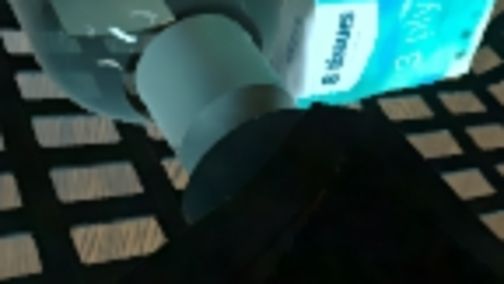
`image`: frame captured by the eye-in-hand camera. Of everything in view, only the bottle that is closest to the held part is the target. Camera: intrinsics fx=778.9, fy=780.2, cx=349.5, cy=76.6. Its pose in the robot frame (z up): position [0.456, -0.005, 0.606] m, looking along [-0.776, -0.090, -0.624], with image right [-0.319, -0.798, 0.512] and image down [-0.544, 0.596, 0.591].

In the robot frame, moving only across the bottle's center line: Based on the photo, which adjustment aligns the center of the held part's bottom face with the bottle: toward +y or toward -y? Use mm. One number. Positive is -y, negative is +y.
0
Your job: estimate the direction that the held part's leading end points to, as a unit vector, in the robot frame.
[0.01, 0.01, -1.00]
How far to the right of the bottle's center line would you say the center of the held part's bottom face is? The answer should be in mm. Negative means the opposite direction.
-1
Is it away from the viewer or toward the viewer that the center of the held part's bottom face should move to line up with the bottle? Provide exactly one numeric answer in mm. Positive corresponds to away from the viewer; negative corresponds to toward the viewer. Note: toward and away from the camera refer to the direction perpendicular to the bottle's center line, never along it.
5
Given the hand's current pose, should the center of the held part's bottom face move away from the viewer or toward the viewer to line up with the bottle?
away
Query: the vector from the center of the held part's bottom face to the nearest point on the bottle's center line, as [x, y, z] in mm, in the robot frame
[-5.0, -0.3, 0.0]
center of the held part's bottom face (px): (263, 175)
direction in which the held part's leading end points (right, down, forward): [-0.52, -0.59, 0.62]
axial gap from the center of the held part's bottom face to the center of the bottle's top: 14 mm
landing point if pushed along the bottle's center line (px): (231, 126)
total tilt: 1°
